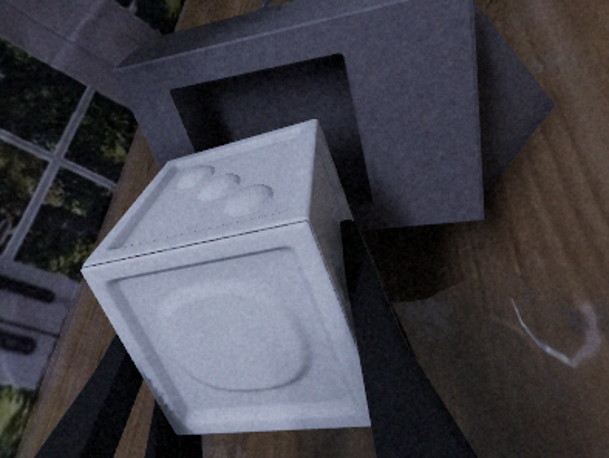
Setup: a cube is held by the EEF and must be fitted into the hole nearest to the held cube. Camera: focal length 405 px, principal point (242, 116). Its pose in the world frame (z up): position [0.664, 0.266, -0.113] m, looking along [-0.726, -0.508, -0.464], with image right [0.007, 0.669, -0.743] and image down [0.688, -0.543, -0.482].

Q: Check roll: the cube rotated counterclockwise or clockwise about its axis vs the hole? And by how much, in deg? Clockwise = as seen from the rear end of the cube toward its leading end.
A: counterclockwise, 6°

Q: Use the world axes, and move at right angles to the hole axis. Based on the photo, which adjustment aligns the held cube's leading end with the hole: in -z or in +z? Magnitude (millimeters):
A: +z, 13.3 mm

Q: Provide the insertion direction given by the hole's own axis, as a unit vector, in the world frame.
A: [-0.95, -0.05, -0.29]

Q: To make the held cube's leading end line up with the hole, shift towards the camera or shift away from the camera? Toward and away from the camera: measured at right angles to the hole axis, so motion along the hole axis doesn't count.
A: towards

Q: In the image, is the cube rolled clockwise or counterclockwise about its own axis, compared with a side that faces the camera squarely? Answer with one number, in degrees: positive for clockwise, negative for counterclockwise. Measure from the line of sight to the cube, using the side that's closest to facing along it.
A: -33

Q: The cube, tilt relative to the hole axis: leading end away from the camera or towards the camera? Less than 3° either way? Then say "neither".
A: away

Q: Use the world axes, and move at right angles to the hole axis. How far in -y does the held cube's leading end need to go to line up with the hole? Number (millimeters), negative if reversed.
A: -16.2

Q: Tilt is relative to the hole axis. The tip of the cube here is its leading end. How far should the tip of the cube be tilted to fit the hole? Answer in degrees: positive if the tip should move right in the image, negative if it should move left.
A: -2°

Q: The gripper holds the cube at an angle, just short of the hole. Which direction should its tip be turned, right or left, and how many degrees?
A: Left, 2 degrees

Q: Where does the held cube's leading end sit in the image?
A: (266, 209)

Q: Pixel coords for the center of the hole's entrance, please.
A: (273, 148)

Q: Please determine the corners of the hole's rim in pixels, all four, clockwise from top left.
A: (168, 89), (342, 52), (373, 203), (223, 219)

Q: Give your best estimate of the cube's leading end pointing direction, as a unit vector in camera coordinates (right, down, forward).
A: [0.20, -0.35, 0.92]

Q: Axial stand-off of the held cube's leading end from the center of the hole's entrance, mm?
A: 5.4 mm

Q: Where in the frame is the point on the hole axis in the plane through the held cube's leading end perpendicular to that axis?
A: (271, 158)

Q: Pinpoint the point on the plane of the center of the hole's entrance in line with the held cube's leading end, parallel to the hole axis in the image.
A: (268, 199)
